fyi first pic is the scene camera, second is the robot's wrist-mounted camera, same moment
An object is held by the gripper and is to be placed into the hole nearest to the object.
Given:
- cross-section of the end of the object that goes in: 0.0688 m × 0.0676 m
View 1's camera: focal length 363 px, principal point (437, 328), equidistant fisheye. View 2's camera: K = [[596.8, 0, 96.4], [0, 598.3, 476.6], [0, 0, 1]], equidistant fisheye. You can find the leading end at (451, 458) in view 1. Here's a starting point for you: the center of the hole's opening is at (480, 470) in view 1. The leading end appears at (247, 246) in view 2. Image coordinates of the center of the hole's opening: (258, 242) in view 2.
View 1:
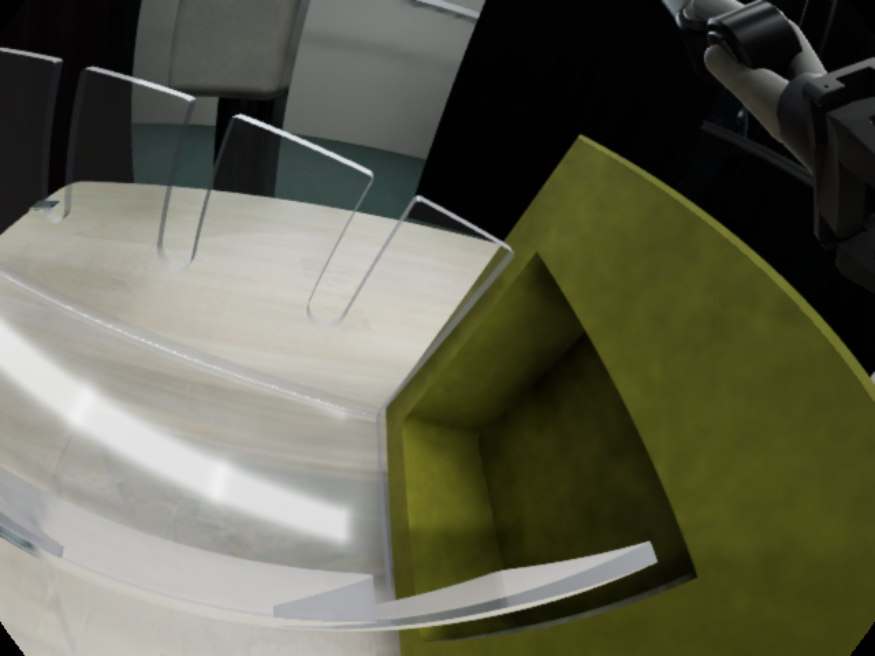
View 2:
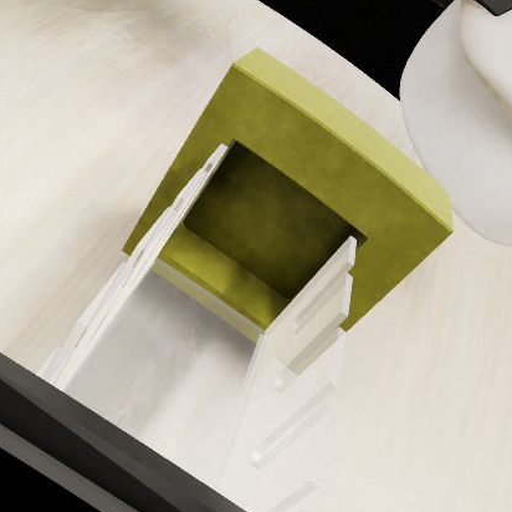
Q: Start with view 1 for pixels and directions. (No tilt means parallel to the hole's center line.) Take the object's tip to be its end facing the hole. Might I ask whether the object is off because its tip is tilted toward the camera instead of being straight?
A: No
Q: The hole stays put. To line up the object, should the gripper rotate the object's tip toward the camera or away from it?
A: Rotate the tip 4° toward the camera.
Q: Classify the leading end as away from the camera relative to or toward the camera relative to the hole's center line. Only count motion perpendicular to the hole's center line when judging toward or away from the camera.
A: Away
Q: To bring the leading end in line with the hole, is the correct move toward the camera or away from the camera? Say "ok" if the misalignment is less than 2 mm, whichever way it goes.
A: Toward
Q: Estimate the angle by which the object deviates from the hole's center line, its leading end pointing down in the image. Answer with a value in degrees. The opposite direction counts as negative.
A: 1
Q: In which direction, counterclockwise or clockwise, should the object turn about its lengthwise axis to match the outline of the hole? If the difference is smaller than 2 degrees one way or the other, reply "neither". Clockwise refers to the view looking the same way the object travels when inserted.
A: neither
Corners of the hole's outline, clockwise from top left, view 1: (536, 251), (697, 577), (420, 642), (401, 422)
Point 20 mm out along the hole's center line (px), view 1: (392, 457)
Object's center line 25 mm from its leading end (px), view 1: (338, 435)
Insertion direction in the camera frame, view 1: [0.87, 0.30, 0.40]
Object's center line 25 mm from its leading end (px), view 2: (235, 271)
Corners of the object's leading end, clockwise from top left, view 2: (222, 142), (356, 239), (266, 338), (148, 257)
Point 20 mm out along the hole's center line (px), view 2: (247, 263)
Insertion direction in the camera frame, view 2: [0.43, -0.72, 0.54]
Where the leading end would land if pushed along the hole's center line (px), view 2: (250, 241)
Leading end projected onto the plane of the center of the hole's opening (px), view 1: (473, 461)
